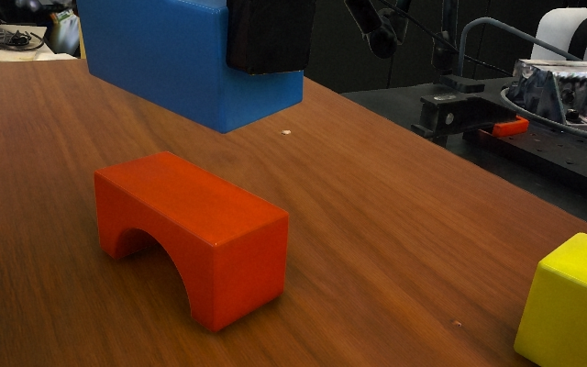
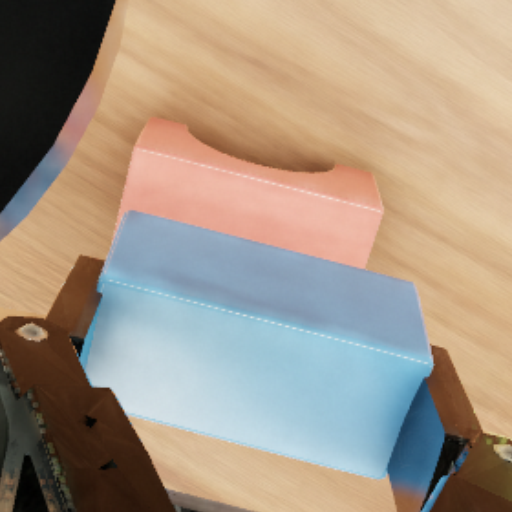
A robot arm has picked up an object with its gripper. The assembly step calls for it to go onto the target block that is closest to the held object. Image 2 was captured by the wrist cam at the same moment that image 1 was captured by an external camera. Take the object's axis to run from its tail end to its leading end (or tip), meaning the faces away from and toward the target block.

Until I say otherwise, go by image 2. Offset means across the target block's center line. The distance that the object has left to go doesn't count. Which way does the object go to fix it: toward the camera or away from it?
Toward the camera, 2.4 mm.
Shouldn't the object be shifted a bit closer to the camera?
Yes
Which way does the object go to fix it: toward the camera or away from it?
Toward the camera, 2.4 mm.
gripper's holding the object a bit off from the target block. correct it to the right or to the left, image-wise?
to the left
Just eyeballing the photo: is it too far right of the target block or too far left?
It's too far right.
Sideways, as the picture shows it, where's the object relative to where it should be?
Too far right
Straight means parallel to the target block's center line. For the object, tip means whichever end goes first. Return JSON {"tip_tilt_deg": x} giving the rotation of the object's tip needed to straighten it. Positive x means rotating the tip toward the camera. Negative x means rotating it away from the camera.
{"tip_tilt_deg": -7.1}
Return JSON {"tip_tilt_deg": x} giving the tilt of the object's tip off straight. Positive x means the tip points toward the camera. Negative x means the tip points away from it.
{"tip_tilt_deg": 7.1}
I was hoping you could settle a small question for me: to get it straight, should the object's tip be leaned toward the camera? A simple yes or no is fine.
No
